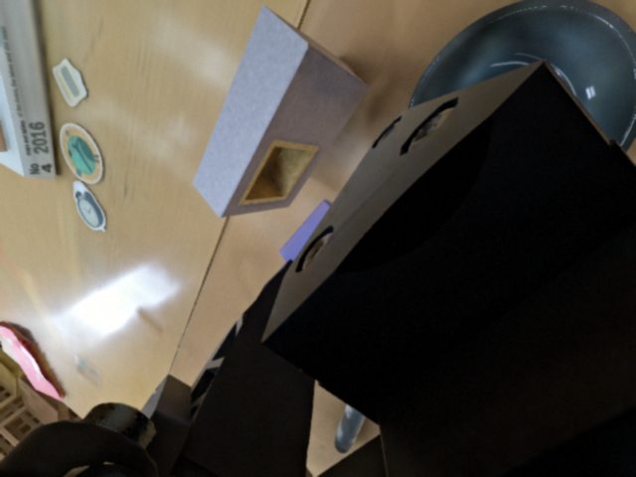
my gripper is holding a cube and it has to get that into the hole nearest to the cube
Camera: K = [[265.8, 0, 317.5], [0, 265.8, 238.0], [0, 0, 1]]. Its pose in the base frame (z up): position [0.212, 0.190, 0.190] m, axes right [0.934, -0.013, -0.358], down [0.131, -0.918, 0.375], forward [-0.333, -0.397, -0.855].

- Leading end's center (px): (317, 229)
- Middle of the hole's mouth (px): (280, 175)
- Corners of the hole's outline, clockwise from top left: (274, 146), (313, 151), (284, 196), (244, 200)
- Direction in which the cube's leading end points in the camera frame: [-0.57, -0.71, 0.42]
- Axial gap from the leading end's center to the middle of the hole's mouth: 37 mm
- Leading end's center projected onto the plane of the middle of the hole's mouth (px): (268, 174)
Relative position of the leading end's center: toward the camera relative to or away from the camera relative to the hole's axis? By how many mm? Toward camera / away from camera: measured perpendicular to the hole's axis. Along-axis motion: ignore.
Toward, 8 mm
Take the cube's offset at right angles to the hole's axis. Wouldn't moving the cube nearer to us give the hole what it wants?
No
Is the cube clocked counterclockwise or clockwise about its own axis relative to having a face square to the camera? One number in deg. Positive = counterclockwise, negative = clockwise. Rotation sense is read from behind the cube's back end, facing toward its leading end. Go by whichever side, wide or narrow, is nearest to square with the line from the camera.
19
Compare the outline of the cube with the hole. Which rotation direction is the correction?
Counterclockwise
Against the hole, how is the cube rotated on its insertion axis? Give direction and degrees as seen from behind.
Clockwise 13°
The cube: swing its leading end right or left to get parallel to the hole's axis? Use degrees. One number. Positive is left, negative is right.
2
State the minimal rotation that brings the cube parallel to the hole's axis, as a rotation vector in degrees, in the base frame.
[7, 8, -4]
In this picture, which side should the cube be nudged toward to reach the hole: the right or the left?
It should be nudged toward the right.
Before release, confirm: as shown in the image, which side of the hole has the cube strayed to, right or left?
Left
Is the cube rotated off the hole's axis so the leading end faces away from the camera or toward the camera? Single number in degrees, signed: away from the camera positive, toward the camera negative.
11
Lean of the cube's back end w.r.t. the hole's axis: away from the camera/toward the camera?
Toward
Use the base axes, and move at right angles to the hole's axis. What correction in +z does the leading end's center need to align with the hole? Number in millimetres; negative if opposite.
-9
